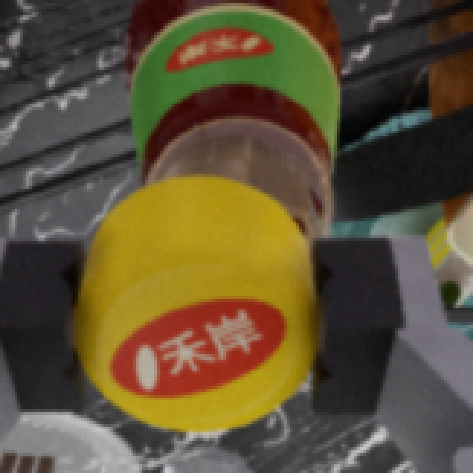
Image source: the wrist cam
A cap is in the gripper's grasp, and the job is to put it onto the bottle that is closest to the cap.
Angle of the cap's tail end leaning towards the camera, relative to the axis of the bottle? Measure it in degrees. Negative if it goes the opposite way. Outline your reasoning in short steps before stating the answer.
If it were straight, the cap would be seen about 32° from end-on
It's seen about 33° from end-on
Its tail end leans 33 - 32 = 1° away from the camera, so its leading end points towards the camera
Answer: -1
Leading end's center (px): (199, 274)
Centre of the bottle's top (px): (239, 267)
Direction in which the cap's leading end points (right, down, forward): [0.08, -0.47, 0.88]
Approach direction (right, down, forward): [0.09, -0.46, 0.88]
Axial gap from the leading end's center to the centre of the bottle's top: 2.7 mm
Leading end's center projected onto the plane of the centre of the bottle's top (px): (199, 264)
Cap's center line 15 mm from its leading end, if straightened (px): (195, 338)
